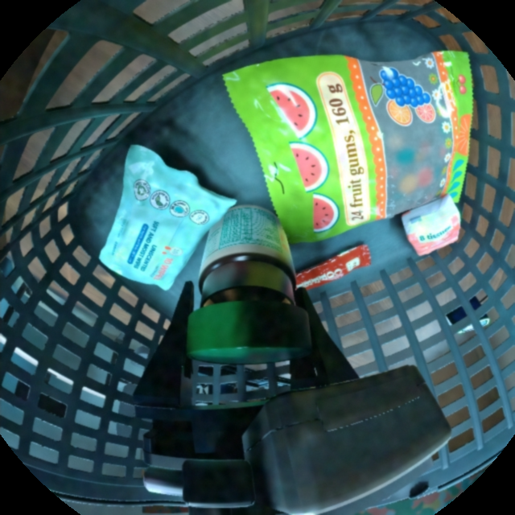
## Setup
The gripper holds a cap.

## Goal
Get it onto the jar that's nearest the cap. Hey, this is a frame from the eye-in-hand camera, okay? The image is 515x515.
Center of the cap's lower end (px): [248, 323]
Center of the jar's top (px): [247, 316]
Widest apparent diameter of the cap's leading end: 120 px
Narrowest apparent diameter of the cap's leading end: 36 px
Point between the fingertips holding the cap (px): [244, 288]
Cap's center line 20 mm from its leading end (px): [249, 357]
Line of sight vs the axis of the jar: 58°
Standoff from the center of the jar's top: 8 mm
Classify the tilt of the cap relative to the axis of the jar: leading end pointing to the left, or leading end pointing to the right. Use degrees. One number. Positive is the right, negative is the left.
-1
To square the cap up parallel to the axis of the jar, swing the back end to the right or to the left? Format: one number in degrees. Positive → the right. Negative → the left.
-1
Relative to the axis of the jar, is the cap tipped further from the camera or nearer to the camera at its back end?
Further
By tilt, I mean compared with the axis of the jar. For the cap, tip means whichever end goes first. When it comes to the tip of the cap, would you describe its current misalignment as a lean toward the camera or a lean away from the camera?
Toward
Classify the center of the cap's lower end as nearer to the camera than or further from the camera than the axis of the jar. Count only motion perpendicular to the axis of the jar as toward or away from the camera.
Nearer
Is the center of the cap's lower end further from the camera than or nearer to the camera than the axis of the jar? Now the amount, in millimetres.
Nearer, 6 mm
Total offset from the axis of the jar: 6 mm
